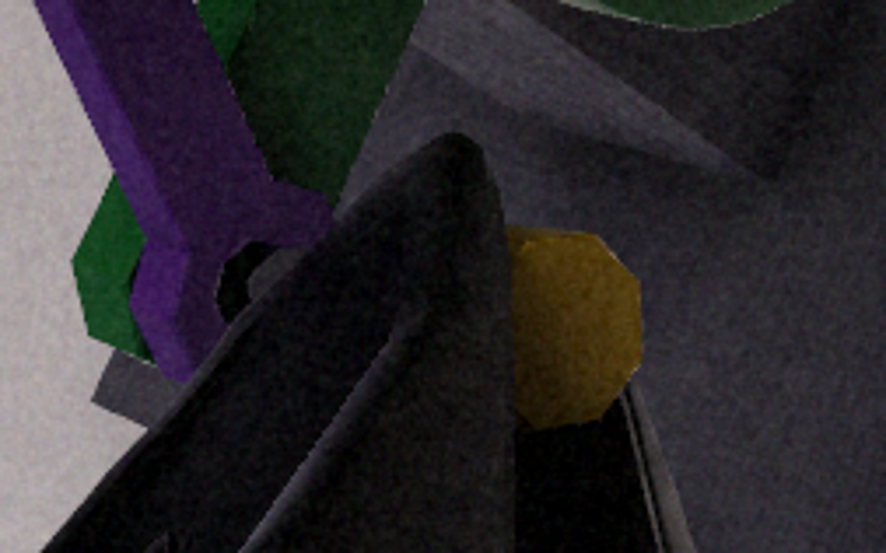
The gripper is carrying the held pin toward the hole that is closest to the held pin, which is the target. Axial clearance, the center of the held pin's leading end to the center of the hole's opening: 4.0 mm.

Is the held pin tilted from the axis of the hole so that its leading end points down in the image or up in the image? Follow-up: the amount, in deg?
Down, 5°

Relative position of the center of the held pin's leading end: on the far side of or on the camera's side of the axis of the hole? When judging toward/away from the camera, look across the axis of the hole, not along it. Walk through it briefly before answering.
Leading end at (261,285), hole at (265,291)
Gap along the axis ≈ 4.0 mm
Pushed straight in, it lands at (230,274)
Its miss has a component of 38.1 px towards the camera
Scale that way ≈ 9.24 px/mm
Offset = 38.1 / 9.24 = 4.1 mm
Answer: Camera's side

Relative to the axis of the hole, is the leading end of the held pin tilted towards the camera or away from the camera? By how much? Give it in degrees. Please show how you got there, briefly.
If it were straight, the held pin would be seen about 41° from end-on
It's seen about 29° from end-on
Its tail end leans 41 - 29 = 12° towards the camera, so its leading end points away from the camera
Answer: Away, 12°
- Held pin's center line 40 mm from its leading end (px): (541,327)
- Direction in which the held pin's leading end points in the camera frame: [-0.56, -0.04, 0.83]
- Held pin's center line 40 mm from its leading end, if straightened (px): (616,408)
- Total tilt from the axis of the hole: 14°
